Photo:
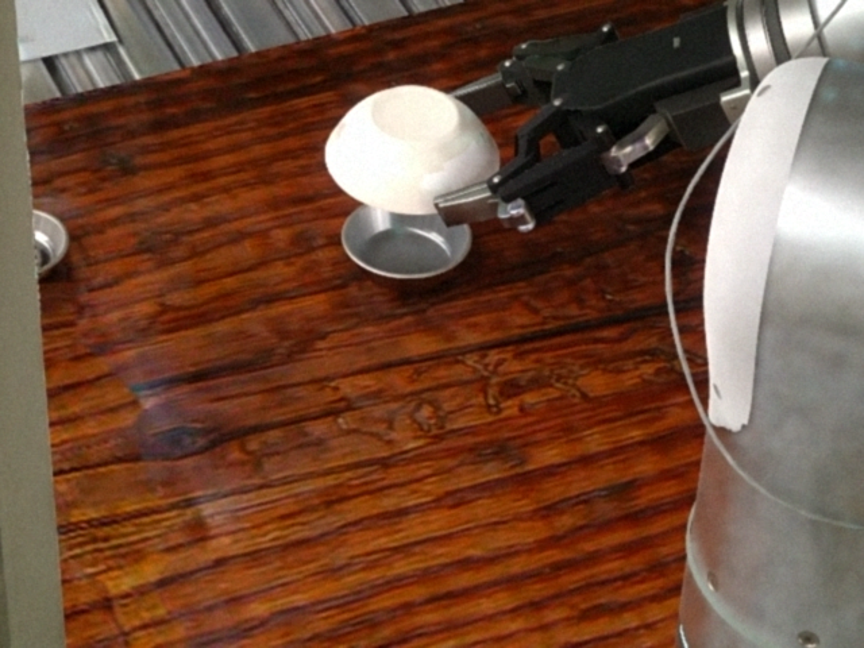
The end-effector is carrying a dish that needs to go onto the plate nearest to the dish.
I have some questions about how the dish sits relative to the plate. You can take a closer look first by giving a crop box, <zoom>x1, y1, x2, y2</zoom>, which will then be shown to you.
<zoom>330, 30, 590, 290</zoom>
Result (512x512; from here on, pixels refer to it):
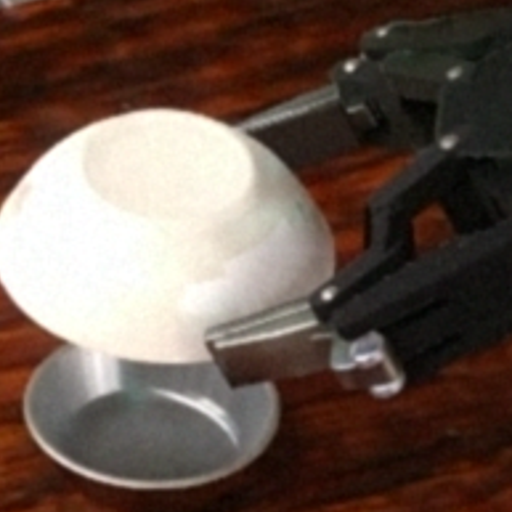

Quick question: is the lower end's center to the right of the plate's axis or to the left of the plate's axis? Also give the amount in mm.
2 mm right

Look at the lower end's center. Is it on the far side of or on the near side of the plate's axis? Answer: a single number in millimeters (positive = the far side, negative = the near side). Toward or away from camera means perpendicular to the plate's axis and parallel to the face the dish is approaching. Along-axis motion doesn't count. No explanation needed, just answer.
5

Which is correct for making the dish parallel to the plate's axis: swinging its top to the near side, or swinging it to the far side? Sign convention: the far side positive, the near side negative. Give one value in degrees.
3

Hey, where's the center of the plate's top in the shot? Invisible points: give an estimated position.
(152, 403)

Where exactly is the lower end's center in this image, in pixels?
(163, 251)

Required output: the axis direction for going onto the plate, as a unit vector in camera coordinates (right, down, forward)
[-0.03, 0.75, 0.66]

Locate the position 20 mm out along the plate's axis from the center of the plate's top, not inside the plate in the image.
(154, 350)

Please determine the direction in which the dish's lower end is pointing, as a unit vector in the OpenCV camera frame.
[-0.03, 0.72, 0.69]

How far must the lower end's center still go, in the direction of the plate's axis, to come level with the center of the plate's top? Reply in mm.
53 mm

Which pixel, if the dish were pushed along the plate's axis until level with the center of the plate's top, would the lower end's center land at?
(158, 392)

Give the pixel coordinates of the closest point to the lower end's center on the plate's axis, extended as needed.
(157, 262)
